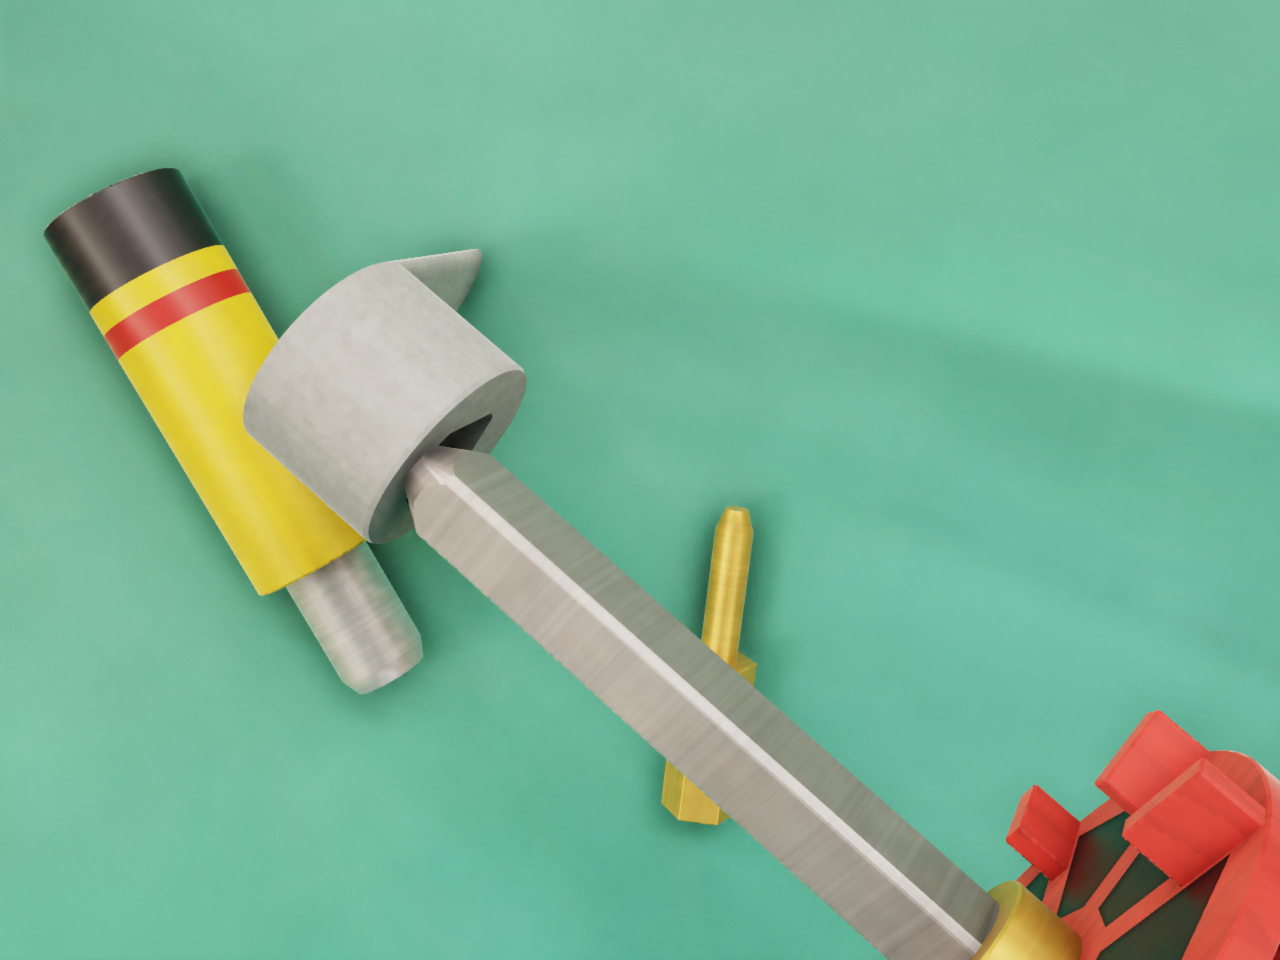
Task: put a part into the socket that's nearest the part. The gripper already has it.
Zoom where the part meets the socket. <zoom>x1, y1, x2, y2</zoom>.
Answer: <zoom>280, 390, 620, 730</zoom>
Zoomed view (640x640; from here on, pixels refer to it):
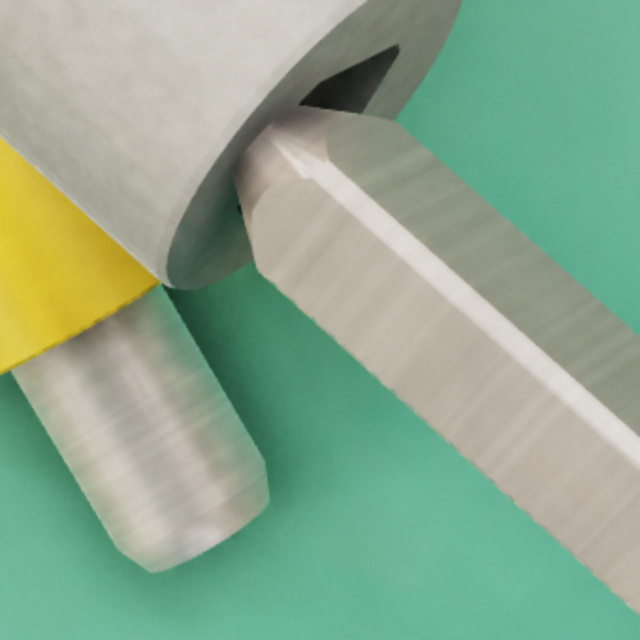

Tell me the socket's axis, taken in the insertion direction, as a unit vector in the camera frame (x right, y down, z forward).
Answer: [-0.75, -0.64, 0.15]

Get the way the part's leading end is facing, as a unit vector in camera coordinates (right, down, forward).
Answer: [-0.75, -0.65, 0.15]

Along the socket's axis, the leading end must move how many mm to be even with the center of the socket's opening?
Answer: 0.5 mm

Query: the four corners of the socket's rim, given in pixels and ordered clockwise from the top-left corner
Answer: (309, 87), (408, 38), (329, 165), (229, 220)

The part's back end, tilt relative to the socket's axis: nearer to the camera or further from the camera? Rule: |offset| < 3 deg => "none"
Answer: none

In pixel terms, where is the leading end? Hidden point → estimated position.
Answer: (269, 144)

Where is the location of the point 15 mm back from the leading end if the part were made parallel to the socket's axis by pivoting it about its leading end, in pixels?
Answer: (456, 308)

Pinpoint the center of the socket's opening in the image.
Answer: (320, 128)

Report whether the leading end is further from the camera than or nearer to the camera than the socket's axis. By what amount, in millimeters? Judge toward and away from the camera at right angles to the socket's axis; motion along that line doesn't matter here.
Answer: 7.7 mm nearer

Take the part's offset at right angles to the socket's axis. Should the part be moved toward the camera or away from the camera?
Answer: away from the camera

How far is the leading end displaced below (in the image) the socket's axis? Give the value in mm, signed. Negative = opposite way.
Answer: 2.7

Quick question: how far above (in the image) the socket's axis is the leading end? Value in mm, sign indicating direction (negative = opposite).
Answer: -2.7

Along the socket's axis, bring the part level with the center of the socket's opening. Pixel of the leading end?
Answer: (264, 139)
